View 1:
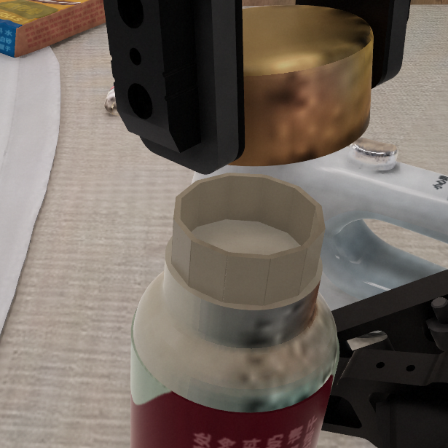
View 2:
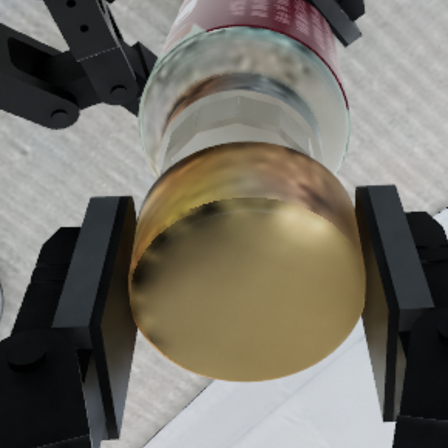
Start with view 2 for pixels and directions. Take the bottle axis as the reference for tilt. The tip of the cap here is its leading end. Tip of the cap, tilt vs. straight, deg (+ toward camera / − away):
8°

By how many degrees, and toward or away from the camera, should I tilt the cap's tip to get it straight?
8 degrees, away from the camera.

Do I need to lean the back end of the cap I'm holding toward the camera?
Yes.

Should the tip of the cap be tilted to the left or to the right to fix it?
The tip should be tilted to the right.

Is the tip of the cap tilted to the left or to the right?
The tip is tilted to the left.

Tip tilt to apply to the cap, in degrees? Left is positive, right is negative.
-2°

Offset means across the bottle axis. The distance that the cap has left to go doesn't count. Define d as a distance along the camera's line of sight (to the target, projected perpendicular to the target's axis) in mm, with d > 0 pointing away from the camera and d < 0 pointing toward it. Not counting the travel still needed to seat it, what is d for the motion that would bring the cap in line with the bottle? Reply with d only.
3.9

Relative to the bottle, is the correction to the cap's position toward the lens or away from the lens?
Away from the lens

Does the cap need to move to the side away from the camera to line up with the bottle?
Yes

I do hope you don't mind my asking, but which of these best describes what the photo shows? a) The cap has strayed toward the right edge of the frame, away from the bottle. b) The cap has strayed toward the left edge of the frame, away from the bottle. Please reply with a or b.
a

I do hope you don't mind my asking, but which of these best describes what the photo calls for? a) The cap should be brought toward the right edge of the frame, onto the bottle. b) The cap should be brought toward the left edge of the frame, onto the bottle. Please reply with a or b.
b

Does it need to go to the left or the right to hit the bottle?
left
